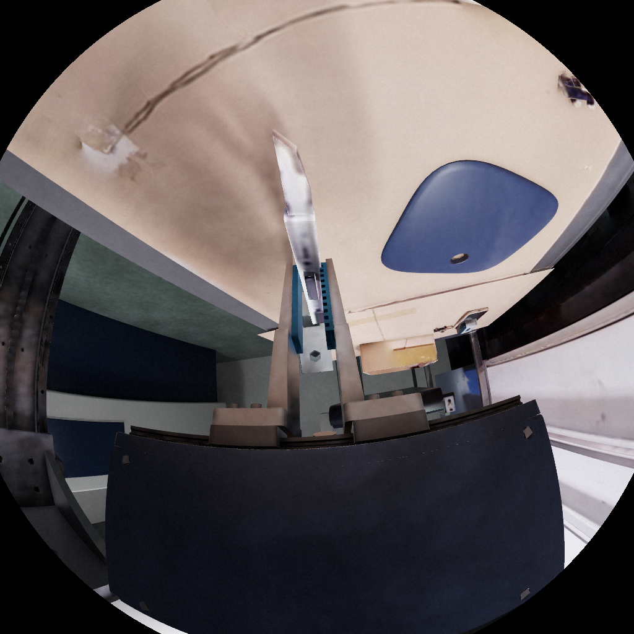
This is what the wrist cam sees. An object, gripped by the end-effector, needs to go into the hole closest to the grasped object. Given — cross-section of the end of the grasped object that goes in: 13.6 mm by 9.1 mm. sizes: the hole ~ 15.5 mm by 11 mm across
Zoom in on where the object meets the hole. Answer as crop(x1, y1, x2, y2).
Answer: crop(280, 270, 380, 370)
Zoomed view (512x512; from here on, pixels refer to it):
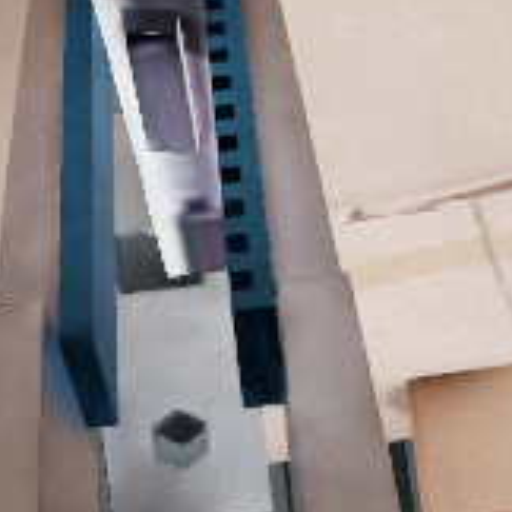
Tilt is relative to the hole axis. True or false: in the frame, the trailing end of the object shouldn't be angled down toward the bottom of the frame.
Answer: False
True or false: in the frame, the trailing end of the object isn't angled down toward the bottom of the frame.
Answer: True
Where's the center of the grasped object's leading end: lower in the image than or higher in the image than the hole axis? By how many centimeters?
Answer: 0.13 cm higher
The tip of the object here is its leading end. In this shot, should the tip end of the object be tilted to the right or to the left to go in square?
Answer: It should be tilted to the left.
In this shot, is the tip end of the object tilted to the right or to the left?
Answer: It's tilted to the right.
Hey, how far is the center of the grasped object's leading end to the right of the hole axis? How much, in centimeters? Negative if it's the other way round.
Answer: 0.78
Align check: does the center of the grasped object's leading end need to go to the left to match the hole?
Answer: yes
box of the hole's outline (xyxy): [111, 222, 207, 296]
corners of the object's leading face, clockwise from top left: x=164, y=231, x=241, y=223, x=246, y=271, x=168, y=279
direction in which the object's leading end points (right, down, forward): [0.07, 0.37, 0.93]
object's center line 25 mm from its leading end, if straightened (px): x=209, y=248
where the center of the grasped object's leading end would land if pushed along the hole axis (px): x=204, y=251
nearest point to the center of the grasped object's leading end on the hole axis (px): x=159, y=259
